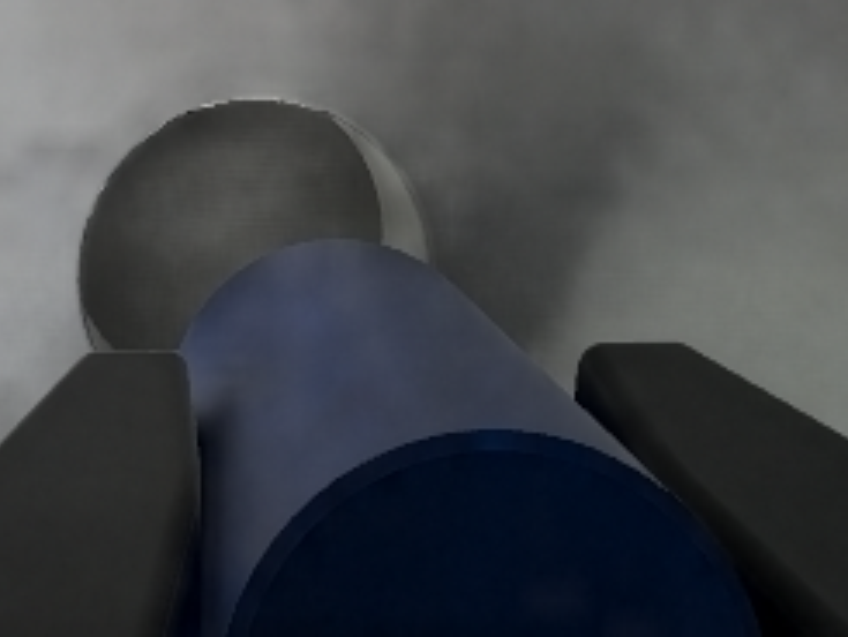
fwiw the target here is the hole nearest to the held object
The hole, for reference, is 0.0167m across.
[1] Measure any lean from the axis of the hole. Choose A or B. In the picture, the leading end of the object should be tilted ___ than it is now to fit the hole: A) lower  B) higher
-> B
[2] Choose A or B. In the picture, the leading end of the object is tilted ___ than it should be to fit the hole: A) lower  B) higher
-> A
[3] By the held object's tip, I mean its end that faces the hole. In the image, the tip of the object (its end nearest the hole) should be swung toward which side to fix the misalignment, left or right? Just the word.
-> left
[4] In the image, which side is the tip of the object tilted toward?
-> Right
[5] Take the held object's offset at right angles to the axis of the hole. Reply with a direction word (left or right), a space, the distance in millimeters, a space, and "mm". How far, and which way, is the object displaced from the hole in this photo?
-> right 3.5 mm
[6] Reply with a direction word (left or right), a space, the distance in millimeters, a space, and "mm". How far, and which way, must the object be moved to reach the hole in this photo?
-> left 3.5 mm
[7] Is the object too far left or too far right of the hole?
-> right
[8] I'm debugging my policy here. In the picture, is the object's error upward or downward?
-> Downward
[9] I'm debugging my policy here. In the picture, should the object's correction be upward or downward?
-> Upward
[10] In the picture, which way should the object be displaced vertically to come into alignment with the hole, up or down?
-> Up
